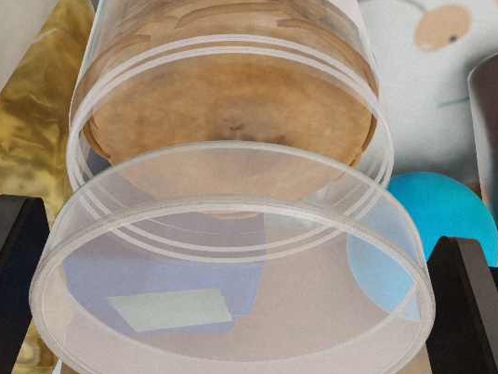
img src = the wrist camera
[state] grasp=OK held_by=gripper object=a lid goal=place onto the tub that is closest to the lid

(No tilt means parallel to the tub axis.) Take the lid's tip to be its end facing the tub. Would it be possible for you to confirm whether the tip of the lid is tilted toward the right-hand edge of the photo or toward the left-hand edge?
It is tilted toward the right-hand edge.

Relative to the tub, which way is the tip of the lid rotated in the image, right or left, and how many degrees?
Right, 4 degrees

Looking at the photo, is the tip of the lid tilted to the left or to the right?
To the right.

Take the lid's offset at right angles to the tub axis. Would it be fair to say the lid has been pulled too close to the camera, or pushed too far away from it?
pushed

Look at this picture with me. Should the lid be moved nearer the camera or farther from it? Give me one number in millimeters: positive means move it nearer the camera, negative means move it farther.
+5.7 mm

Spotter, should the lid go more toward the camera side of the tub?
Yes

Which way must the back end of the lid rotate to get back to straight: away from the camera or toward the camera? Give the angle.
Away from the camera, 5°

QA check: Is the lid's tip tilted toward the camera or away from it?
The tip is tilted 5° away from the camera.

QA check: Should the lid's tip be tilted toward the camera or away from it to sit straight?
The tip should be tilted 5° toward the camera.
